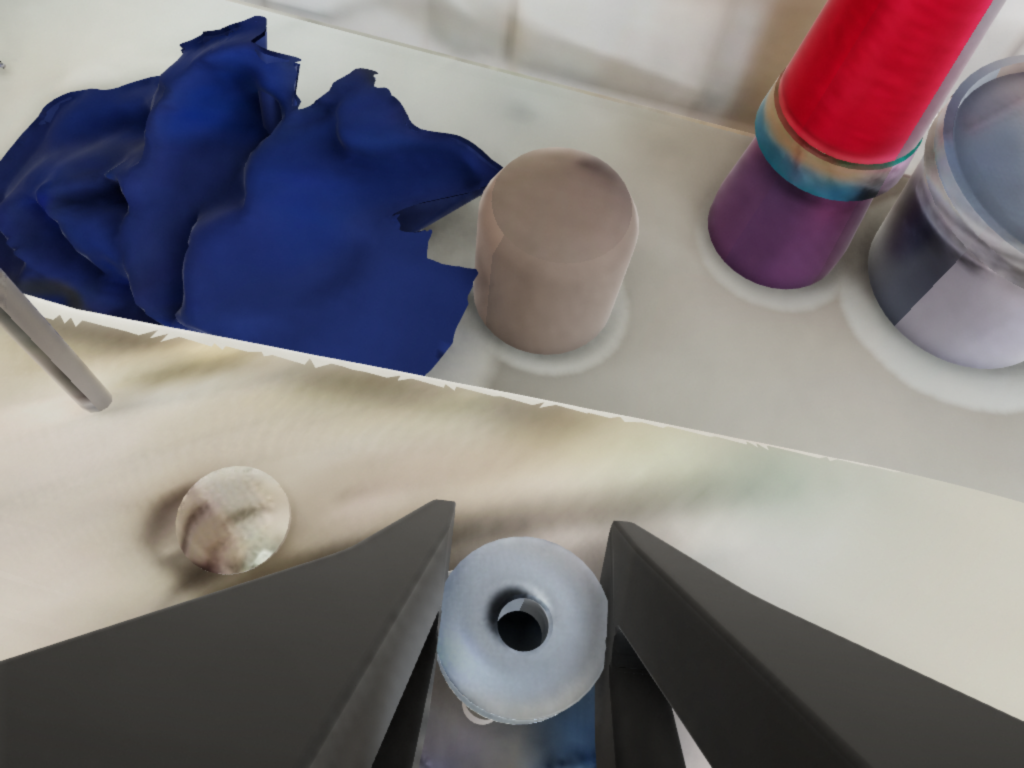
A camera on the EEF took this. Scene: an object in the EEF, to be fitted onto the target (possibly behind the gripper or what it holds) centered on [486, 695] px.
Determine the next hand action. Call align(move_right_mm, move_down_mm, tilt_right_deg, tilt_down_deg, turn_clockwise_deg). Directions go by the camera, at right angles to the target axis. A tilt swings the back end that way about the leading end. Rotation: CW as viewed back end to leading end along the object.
align(-3.7, 7.0, 0, 0, 0)
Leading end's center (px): [517, 635]
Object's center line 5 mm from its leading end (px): [521, 629]
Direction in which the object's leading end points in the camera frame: [-0.07, 0.42, 0.90]

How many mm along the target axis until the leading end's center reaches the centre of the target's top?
Hard to tell when looking along the axis: about 0 to 8 mm. A side view would help.
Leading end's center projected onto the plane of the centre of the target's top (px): [516, 638]
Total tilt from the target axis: 0°
